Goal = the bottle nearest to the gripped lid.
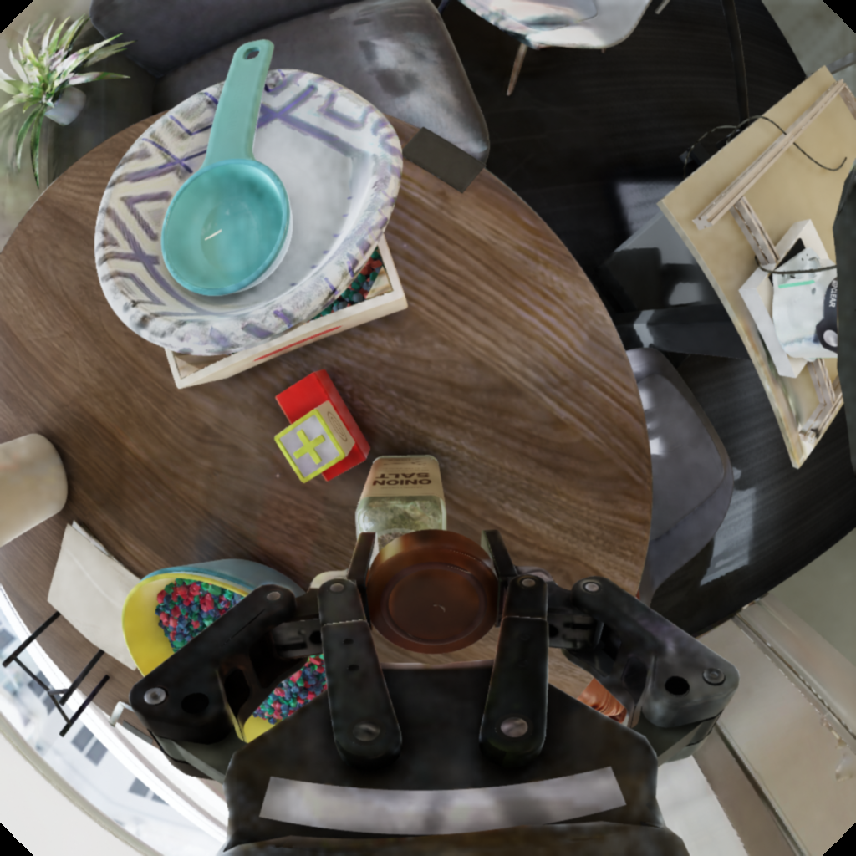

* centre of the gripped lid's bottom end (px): (432, 586)
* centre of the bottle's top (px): (400, 567)
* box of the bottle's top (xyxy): [356, 528, 445, 602]
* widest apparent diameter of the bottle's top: 89 px
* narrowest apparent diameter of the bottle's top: 74 px
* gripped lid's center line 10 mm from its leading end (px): (433, 602)
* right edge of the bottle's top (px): (445, 567)
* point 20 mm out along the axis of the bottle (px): (398, 594)
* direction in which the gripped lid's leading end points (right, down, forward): [-0.02, -0.20, 0.98]
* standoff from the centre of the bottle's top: 32 mm
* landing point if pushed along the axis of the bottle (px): (430, 543)

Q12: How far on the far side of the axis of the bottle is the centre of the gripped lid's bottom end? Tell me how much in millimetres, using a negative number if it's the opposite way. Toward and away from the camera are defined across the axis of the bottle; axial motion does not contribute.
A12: -12

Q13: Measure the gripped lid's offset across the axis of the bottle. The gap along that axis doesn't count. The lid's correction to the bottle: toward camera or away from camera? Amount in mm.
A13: Away from camera, 12 mm.

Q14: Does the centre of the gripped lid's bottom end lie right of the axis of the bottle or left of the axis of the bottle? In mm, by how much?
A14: right, 13 mm
